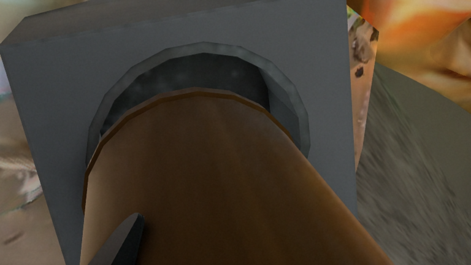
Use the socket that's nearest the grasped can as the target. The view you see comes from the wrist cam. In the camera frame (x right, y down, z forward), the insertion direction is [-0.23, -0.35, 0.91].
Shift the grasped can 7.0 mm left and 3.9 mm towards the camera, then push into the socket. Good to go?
No. That move goes the wrong way. Move the grasped can 7.0 mm right and 3.9 mm towards the camera. Then push it straight in.
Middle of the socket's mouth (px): (203, 153)
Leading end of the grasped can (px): (194, 186)
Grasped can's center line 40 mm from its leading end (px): (214, 255)
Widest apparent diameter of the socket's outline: 208 px
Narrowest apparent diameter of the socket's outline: 185 px
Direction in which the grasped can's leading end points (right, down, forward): [-0.21, -0.36, 0.91]
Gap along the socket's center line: 13.3 mm
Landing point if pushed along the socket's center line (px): (188, 170)
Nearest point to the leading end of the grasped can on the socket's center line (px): (209, 169)
